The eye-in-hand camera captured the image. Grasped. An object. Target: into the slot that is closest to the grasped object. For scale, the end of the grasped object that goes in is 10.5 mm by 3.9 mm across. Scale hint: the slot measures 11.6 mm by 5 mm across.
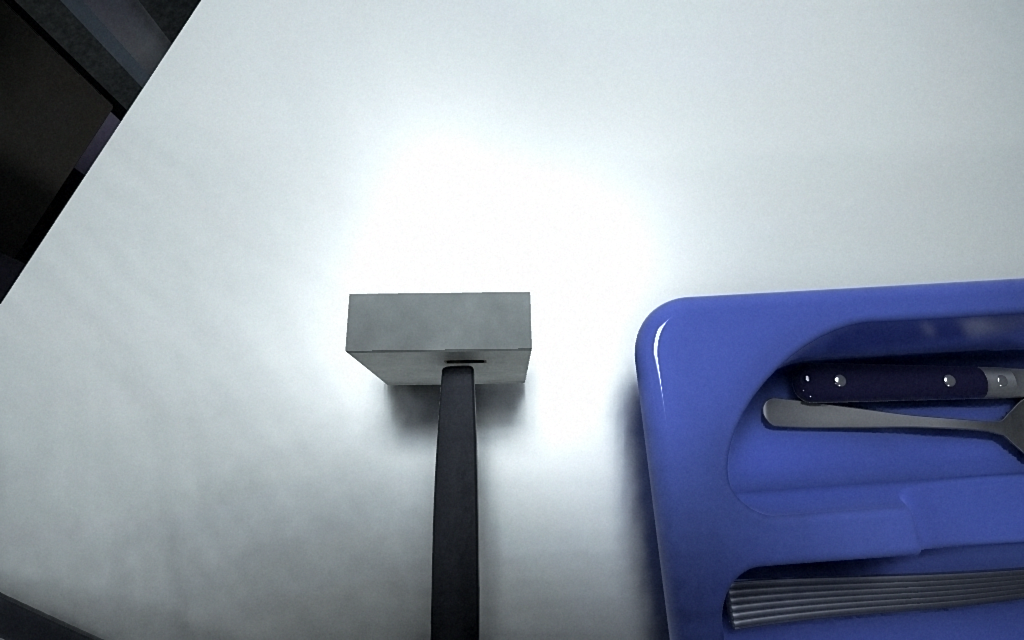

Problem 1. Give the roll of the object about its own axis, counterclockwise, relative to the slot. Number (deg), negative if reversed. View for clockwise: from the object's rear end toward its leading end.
5
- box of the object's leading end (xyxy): [442, 364, 474, 368]
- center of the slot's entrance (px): [465, 361]
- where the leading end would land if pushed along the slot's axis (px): [458, 361]
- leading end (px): [458, 365]

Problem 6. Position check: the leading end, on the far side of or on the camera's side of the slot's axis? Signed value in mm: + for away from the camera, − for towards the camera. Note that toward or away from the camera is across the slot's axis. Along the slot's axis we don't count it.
-0.1
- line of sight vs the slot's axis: 78°

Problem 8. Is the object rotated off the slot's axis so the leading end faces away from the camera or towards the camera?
away

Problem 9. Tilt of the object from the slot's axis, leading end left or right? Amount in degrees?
0°
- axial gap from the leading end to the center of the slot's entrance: 1.4 mm
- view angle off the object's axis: 74°
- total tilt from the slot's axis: 4°
